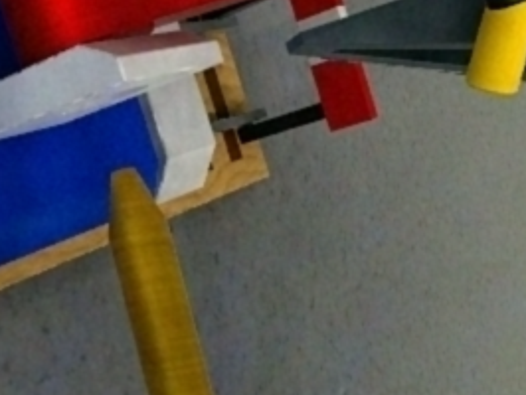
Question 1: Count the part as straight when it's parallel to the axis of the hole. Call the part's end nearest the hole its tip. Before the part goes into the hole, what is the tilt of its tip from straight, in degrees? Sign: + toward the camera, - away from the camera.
-11°
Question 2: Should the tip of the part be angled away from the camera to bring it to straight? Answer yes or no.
no
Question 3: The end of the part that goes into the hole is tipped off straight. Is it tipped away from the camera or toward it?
away
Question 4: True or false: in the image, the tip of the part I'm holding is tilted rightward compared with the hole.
True
